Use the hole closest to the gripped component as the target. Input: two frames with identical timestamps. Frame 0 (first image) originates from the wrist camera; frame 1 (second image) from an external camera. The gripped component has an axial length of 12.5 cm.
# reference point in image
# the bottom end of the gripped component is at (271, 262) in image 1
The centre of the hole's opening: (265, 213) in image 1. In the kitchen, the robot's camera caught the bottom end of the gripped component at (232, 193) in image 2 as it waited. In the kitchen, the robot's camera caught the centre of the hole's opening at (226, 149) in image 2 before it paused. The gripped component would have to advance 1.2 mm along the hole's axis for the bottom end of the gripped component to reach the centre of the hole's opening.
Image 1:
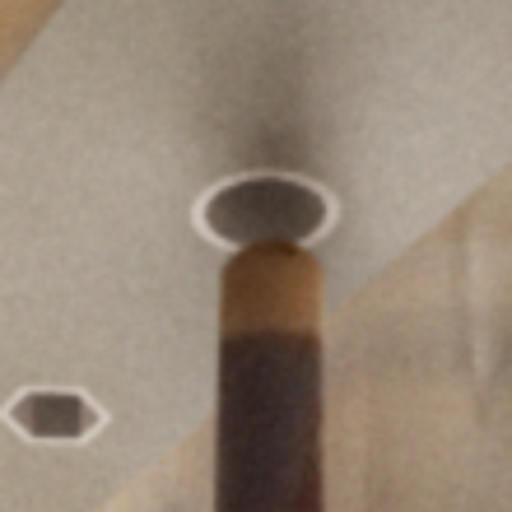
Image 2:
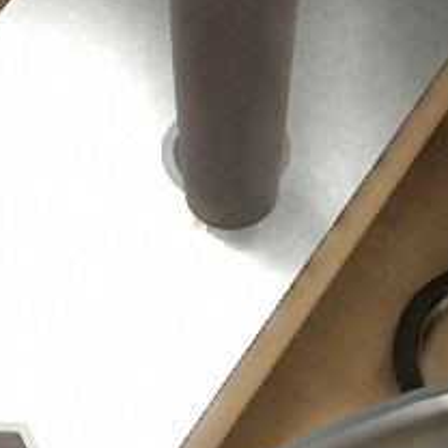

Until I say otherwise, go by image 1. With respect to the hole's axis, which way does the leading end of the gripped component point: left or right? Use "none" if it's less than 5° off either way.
none
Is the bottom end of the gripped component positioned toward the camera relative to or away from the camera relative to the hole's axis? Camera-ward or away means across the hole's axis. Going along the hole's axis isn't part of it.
away
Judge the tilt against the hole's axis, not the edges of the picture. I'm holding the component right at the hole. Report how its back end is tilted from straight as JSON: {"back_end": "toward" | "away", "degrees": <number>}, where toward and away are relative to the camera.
{"back_end": "toward", "degrees": 3.1}
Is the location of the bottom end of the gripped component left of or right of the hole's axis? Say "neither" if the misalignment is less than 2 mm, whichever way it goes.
neither
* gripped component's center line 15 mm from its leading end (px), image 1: (269, 425)
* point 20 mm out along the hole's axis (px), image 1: (261, 445)
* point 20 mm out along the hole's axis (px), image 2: (224, 85)
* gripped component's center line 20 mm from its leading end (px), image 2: (232, 121)
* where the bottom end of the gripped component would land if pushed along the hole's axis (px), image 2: (232, 196)
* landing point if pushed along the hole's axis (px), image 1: (272, 249)
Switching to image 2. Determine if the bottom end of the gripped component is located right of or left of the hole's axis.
right
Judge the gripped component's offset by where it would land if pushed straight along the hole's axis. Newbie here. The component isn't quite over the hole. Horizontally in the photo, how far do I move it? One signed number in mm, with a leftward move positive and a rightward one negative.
+0.8 mm
